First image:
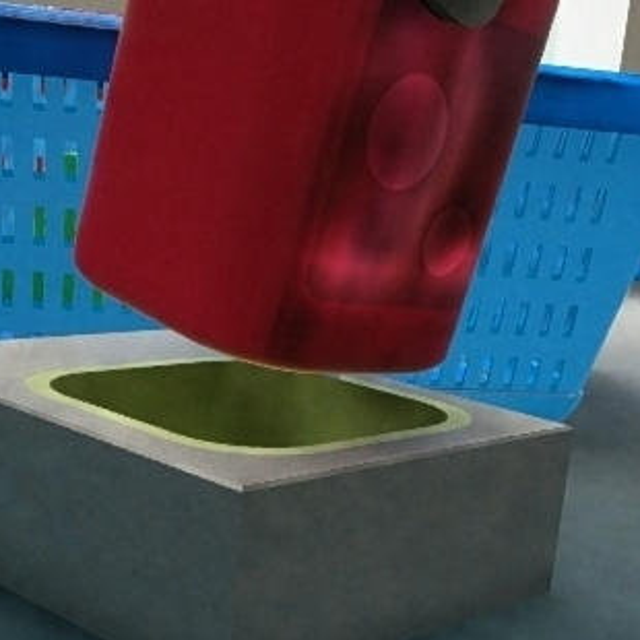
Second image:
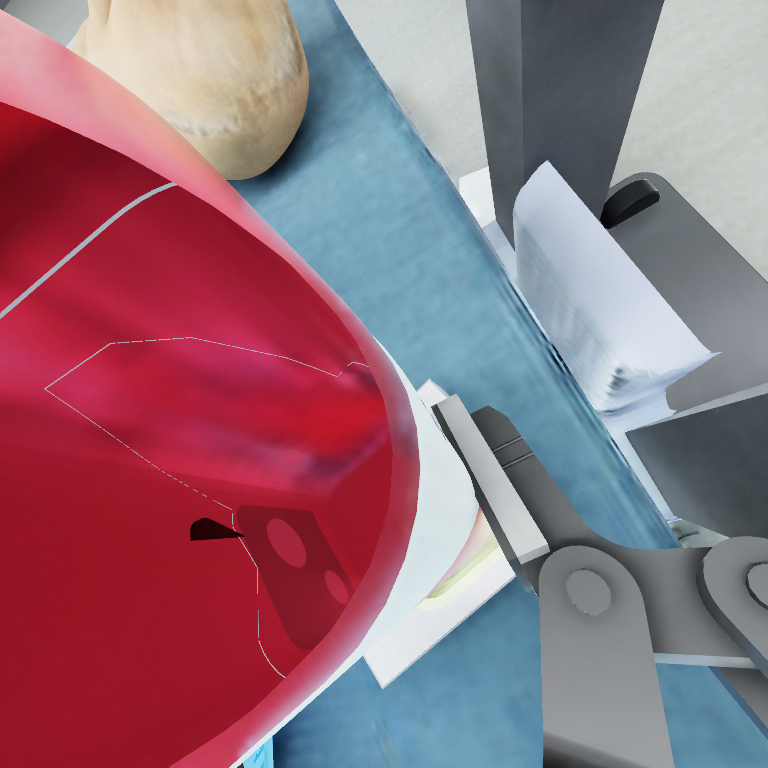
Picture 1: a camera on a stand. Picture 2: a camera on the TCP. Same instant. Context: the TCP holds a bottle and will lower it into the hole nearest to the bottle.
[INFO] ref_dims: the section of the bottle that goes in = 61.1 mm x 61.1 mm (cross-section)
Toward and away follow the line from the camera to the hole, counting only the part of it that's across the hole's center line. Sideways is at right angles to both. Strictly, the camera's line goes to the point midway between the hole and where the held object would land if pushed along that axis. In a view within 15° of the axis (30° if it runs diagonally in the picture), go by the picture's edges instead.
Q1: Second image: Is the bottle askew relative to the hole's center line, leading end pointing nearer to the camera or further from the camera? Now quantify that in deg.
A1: further, 8°
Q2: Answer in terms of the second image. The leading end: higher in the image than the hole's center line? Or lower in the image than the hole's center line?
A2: higher
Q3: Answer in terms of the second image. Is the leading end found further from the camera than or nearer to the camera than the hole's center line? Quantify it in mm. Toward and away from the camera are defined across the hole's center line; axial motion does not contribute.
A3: further, 4.4 mm
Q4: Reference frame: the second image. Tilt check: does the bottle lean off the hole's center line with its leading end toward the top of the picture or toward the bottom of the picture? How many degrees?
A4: down, 7°
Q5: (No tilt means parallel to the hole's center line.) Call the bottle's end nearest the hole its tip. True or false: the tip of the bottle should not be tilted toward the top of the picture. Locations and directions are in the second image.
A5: False
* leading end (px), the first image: (257, 324)
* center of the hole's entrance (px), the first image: (250, 398)
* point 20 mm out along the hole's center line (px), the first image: (258, 293)
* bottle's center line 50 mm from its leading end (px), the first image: (328, 59)
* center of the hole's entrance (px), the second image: (423, 508)
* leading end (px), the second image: (404, 510)
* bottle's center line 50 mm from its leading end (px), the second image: (362, 503)
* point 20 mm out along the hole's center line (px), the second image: (410, 515)
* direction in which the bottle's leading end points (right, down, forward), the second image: [0.31, 0.37, 0.88]
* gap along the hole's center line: 13.3 mm
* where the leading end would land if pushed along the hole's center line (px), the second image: (413, 507)
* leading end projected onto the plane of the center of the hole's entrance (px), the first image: (252, 392)
